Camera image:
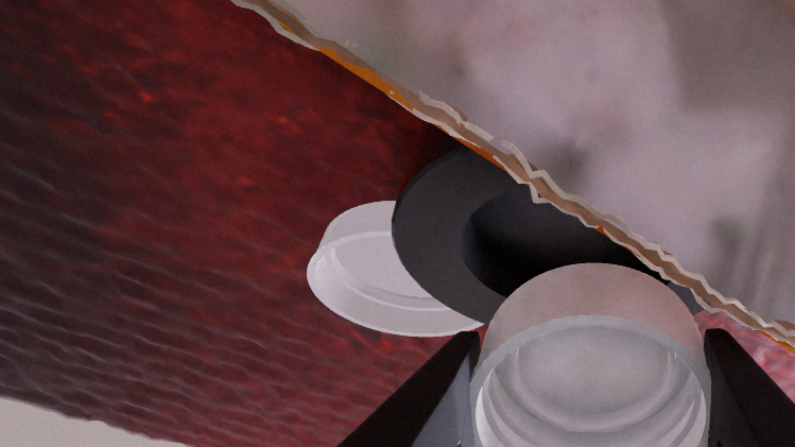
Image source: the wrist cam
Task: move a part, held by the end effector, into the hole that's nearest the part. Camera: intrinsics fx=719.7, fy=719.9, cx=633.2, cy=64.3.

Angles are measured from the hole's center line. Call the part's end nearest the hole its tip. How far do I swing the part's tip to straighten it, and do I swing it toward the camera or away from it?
22°, toward the camera
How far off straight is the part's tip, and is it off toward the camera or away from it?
22°, away from the camera
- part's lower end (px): (593, 348)
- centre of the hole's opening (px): (572, 253)
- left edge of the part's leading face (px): (486, 344)
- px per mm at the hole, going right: 5.8
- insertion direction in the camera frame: [0.00, -0.66, 0.75]
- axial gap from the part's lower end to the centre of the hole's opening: 16.8 mm
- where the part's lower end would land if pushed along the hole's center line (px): (597, 255)
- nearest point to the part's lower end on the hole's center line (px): (565, 347)
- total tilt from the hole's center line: 22°
